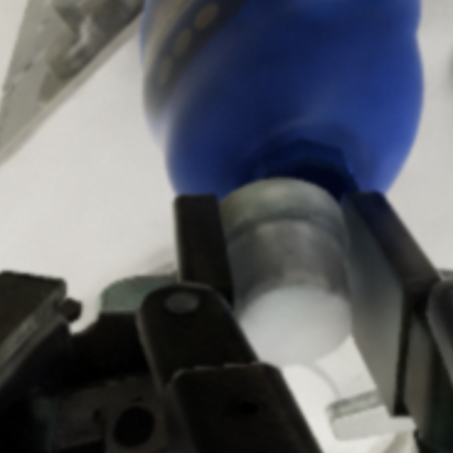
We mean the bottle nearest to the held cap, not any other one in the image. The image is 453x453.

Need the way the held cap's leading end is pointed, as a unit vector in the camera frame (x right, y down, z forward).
[-0.02, -0.60, 0.80]
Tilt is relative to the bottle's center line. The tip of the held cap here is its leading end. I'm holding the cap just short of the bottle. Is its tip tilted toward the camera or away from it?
Toward the camera.
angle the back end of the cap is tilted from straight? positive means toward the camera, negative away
-7°
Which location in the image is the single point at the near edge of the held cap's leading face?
[259, 177]
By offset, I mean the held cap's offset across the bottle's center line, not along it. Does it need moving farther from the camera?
No.
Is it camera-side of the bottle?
No.
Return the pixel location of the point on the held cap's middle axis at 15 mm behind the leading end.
[286, 290]
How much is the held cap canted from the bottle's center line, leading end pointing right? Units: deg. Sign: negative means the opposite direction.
0
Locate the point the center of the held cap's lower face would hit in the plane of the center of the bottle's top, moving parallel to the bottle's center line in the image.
[271, 224]
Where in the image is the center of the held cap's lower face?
[273, 231]
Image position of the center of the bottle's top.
[307, 205]
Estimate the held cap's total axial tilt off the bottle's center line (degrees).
7
